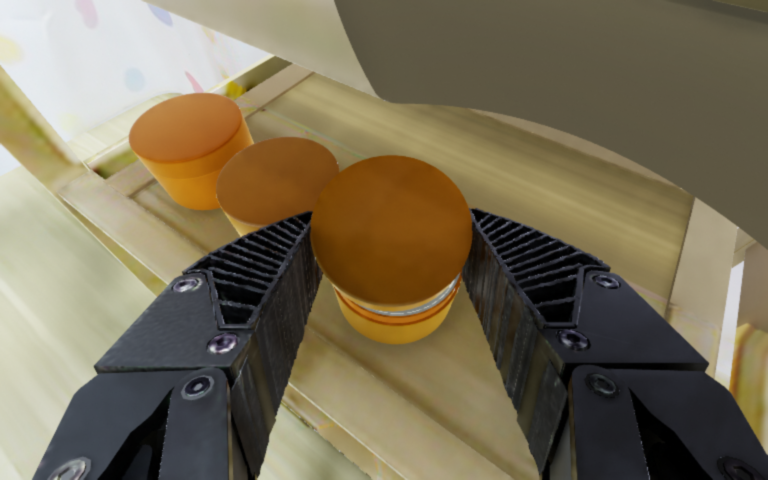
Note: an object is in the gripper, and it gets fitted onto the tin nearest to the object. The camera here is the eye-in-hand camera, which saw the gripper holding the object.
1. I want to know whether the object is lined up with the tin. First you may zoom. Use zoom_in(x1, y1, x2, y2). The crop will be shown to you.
zoom_in(250, 110, 520, 380)
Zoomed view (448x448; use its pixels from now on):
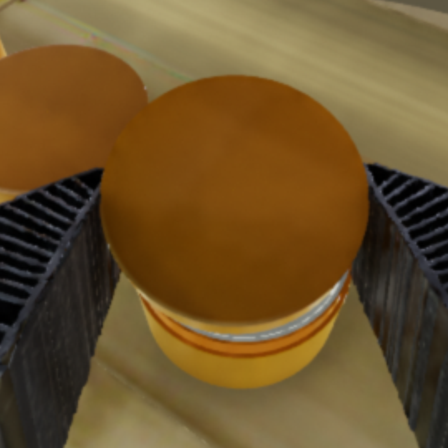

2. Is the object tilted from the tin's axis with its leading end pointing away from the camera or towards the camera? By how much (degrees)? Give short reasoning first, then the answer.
If it were straight, the object would be seen about 35° from end-on
It's seen about 20° from end-on
Its top leans 35 - 20 = 15° towards the camera, so its leading end points away from the camera
=> away, 15°
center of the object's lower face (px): (233, 209)
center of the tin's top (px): (242, 237)
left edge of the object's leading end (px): (111, 205)
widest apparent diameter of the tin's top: 222 px
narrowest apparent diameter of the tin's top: 188 px
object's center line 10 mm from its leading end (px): (233, 191)
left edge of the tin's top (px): (131, 234)
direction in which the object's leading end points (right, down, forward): [0.02, 0.33, 0.94]
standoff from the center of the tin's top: 11.1 mm
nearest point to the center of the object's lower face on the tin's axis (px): (243, 209)
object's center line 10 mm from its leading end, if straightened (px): (234, 180)
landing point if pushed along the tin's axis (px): (233, 237)
